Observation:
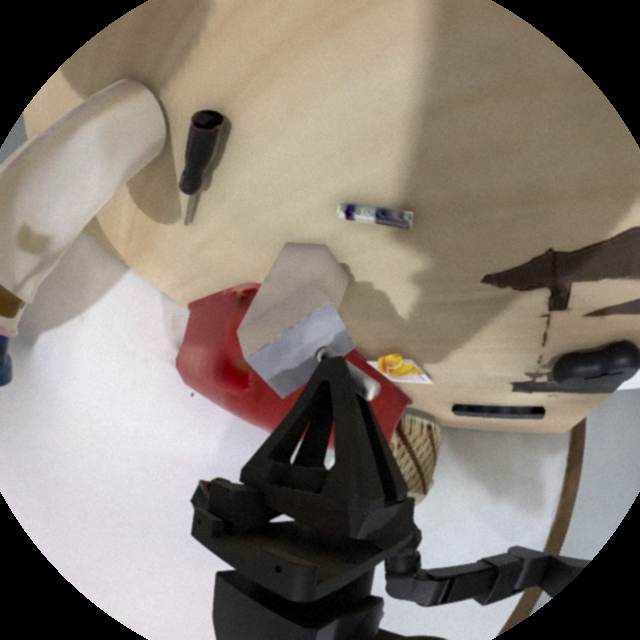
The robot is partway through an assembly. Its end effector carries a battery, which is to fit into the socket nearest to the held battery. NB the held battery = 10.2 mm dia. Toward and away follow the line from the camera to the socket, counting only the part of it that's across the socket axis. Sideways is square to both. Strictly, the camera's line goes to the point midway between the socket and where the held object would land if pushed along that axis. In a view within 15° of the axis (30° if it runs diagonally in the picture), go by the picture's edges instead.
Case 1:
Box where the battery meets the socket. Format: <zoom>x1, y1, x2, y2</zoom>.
<zoom>280, 300, 380, 400</zoom>
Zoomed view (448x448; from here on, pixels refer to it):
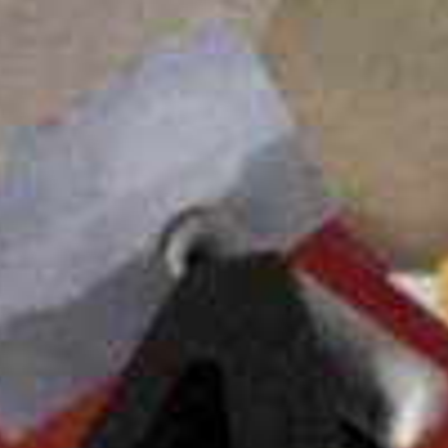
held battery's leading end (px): (193, 241)
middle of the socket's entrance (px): (192, 242)
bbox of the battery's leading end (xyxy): [161, 207, 224, 274]
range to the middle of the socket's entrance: 15.2 cm
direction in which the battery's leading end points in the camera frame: [-0.55, -0.34, 0.76]
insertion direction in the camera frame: [-0.41, -0.41, 0.82]
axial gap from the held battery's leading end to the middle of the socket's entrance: 0 mm
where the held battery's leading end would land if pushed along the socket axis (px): (192, 239)
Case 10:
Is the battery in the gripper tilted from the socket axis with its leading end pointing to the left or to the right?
left
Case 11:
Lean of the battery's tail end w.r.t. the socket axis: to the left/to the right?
right
